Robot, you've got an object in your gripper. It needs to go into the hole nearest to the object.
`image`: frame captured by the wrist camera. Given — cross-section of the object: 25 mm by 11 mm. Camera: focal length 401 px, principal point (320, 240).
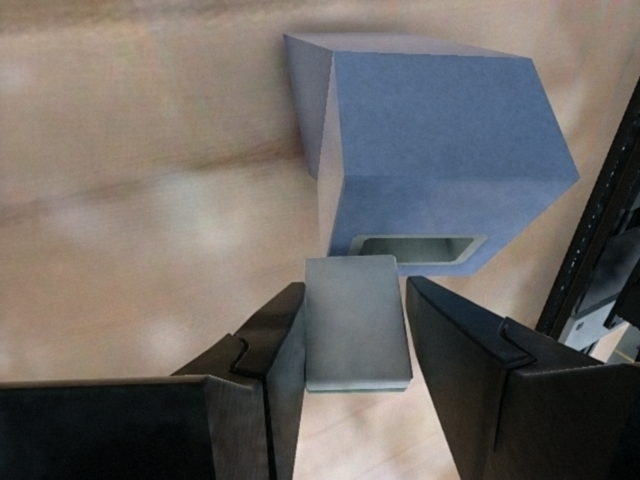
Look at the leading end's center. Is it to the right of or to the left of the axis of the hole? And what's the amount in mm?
left, 18.3 mm
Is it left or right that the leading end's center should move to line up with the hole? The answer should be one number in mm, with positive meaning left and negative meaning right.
-18.3
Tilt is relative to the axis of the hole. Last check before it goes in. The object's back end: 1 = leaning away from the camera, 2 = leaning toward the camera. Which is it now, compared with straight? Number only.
2
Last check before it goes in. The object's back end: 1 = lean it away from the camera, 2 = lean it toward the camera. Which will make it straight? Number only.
1
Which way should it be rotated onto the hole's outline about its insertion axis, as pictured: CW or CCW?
CW
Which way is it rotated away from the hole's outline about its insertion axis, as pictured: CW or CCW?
CCW
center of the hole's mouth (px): (412, 251)
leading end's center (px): (348, 264)
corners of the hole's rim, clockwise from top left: (365, 238), (476, 237), (453, 262), (355, 263)
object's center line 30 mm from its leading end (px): (356, 371)
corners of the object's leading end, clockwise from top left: (303, 255), (395, 252), (390, 273), (305, 275)
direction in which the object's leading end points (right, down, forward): [-0.02, -0.83, 0.56]
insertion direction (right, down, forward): [-0.04, -0.89, 0.45]
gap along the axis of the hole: 2.7 mm
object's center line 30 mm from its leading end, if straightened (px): (358, 374)
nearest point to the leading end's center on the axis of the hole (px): (414, 259)
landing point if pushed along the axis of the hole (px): (348, 255)
